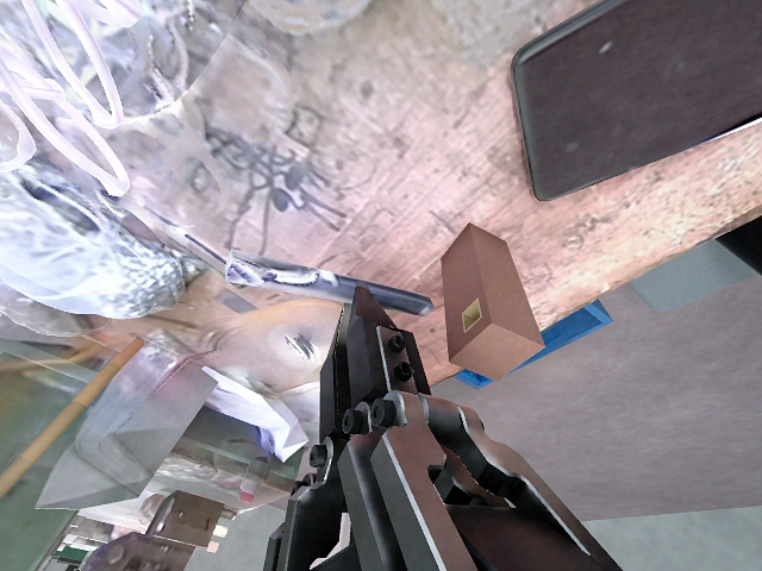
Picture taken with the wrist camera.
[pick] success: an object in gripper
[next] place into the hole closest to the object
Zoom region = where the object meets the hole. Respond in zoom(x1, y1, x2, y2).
zoom(360, 240, 500, 380)
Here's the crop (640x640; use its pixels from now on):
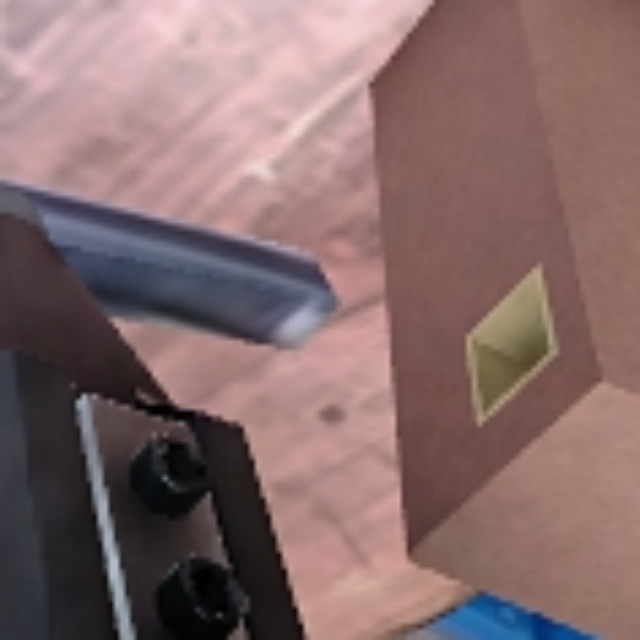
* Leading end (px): (305, 301)
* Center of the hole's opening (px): (508, 344)
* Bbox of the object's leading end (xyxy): [270, 251, 341, 351]
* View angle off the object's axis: 45.6°
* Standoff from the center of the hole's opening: 16 mm
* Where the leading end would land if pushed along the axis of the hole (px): (426, 354)
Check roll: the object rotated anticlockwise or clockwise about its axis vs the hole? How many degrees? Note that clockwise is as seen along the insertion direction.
Can't tell exactly from this view: probably between 18.0° clockwise and 14.0° anticlockwise. A closer look or another angle would help.
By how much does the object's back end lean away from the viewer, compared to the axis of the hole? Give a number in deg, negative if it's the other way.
-23.5
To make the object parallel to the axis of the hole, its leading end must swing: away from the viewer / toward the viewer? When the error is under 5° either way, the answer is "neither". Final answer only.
Toward
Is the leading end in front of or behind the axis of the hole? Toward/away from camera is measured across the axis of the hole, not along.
Behind
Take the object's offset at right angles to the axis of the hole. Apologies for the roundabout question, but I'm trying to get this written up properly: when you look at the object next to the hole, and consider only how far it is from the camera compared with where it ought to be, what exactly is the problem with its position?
It's too far from the camera
